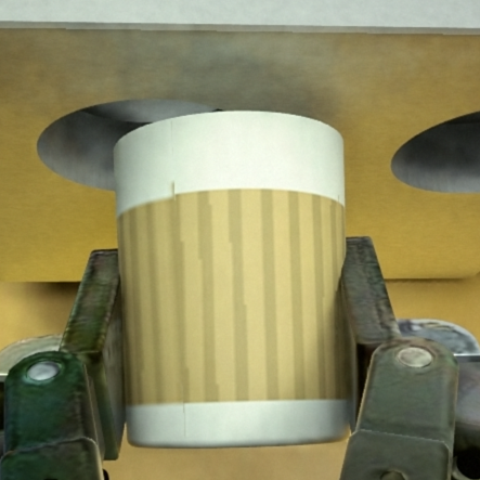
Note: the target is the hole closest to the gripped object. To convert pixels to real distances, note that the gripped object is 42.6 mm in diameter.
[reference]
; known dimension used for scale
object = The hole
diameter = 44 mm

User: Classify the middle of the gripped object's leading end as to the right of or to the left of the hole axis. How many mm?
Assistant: 15.1 mm right
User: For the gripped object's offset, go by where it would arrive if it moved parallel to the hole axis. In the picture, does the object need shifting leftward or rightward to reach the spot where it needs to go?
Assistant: It needs shifting leftward.
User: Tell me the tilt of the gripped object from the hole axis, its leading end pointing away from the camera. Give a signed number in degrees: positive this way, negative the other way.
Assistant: -7
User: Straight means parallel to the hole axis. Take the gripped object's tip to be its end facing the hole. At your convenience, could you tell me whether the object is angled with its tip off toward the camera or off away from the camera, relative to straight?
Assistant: Toward
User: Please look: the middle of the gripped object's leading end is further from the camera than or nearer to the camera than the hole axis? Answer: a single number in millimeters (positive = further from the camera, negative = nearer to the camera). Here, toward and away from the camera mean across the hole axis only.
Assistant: -8.9
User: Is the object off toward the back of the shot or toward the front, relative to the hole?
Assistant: Toward the front
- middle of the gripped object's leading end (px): (227, 150)
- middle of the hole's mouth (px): (149, 152)
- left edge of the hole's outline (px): (38, 155)
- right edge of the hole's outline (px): (260, 148)
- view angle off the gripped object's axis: 73 degrees
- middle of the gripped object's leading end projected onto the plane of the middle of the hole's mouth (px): (226, 129)
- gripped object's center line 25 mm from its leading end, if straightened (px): (233, 279)
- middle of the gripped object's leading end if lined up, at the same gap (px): (149, 171)
